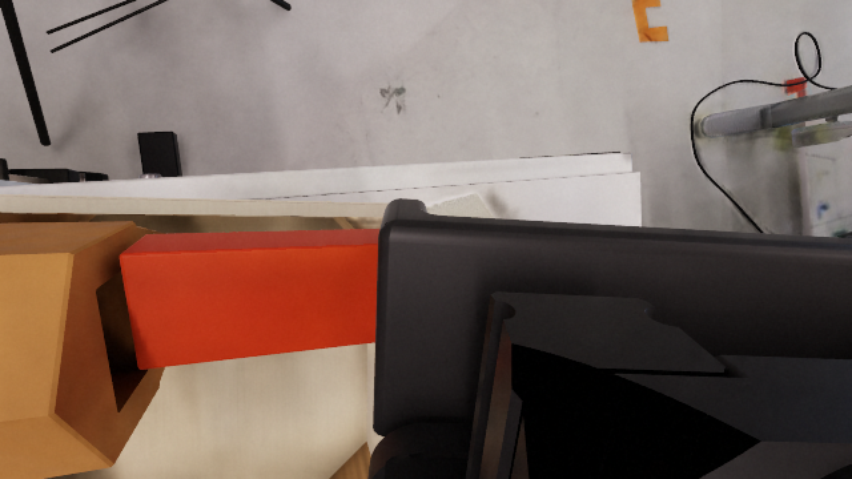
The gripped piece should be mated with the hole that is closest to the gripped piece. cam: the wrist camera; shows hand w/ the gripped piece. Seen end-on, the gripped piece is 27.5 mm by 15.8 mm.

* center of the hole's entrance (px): (125, 334)
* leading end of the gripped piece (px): (141, 299)
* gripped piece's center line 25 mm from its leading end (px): (258, 291)
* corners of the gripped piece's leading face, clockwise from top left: (117, 254), (144, 233), (160, 335), (137, 371)
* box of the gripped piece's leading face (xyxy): [117, 233, 160, 371]
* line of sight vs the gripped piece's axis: 72°
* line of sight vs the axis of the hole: 69°
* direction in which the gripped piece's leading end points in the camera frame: [-0.95, 0.03, -0.31]
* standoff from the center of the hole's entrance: 4 mm
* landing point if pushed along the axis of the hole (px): (123, 301)
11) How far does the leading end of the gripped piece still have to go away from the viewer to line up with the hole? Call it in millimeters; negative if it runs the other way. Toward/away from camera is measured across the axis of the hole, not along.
+2
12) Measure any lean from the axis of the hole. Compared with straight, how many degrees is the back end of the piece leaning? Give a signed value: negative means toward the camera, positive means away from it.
+2°
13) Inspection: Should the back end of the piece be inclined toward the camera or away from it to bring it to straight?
The back end should be inclined 2° toward the camera.
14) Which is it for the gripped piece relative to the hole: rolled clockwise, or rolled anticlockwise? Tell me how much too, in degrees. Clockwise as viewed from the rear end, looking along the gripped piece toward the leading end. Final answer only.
2° anticlockwise
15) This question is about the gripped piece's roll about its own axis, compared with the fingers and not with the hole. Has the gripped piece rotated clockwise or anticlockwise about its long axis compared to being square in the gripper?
clockwise
